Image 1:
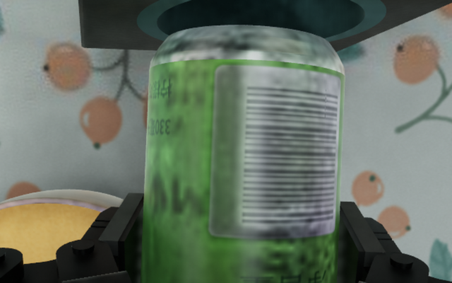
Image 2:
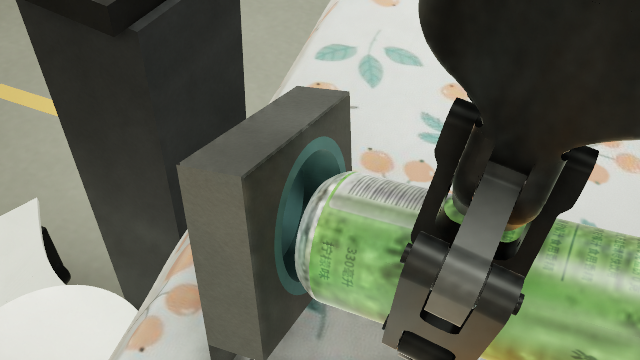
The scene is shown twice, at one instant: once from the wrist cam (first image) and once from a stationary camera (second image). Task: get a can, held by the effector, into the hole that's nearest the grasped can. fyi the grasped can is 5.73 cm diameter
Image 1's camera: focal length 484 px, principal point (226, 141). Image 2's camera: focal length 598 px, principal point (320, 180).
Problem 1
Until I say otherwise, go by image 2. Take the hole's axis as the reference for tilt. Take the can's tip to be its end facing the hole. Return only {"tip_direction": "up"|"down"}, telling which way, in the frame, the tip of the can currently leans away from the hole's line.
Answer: {"tip_direction": "up"}

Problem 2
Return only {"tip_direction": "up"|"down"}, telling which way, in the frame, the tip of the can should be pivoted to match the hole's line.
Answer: {"tip_direction": "down"}

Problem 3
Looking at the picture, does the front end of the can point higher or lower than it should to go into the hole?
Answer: higher

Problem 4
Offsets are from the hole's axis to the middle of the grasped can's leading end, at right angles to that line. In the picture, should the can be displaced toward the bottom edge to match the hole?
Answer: No

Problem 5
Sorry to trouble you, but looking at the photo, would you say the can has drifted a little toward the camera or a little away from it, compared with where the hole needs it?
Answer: away

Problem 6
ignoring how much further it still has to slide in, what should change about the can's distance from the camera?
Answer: make it closer
